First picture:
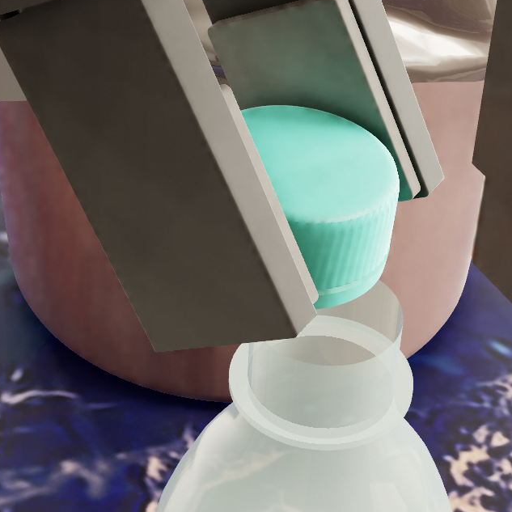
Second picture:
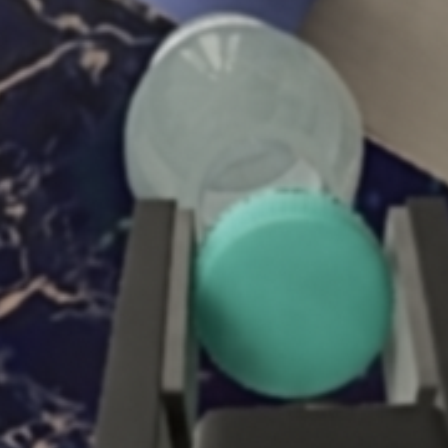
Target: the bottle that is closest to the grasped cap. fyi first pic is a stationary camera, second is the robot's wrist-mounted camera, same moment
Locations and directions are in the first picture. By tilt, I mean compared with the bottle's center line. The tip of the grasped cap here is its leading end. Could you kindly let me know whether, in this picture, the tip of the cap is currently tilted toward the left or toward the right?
The tip is tilted toward the left.
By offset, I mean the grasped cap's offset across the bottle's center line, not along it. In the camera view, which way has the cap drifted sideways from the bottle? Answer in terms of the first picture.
To the left
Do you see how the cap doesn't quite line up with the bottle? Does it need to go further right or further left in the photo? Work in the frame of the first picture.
It needs to go further right.
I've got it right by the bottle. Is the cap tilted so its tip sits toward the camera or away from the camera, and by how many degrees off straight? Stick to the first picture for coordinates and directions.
Tip toward the camera, 2°
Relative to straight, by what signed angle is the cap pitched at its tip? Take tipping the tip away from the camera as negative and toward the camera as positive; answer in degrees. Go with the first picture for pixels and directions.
+2°
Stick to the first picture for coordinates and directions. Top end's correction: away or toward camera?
toward
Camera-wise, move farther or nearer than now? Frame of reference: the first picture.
Nearer
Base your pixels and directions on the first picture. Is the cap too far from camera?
Yes
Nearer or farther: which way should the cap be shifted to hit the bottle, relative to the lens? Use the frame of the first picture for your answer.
Nearer
